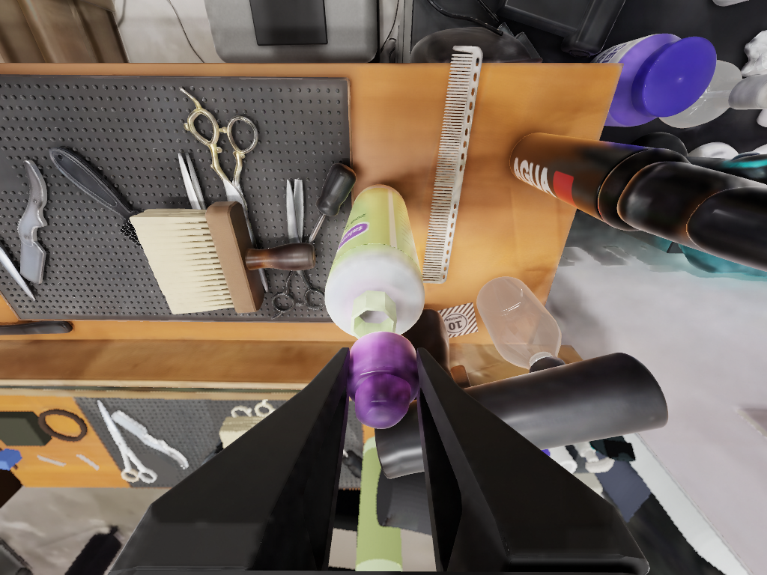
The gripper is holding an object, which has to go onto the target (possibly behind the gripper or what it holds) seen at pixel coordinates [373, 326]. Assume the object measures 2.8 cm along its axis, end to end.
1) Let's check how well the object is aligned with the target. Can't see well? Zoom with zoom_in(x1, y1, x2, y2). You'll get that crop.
zoom_in(290, 250, 480, 440)
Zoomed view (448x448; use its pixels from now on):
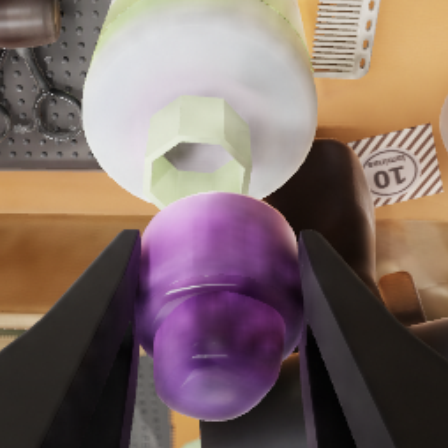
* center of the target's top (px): [196, 180]
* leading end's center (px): [218, 246]
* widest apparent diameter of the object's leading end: 156 px
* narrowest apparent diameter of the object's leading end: 111 px
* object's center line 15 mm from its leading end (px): [219, 316]
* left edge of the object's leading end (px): [140, 245]
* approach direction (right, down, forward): [0.00, -0.50, 0.86]
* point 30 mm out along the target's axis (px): [190, 296]
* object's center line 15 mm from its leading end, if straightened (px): [217, 313]
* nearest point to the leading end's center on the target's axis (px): [193, 239]
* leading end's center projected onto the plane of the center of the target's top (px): [219, 187]
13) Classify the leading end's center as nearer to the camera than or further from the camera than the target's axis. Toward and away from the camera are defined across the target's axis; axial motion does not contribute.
further
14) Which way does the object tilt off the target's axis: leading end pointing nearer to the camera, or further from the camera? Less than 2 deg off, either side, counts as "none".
nearer
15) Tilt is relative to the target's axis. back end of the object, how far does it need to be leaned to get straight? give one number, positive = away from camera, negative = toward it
-3°
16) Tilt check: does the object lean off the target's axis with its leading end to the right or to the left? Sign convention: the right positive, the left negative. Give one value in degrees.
-1
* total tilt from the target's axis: 4 deg
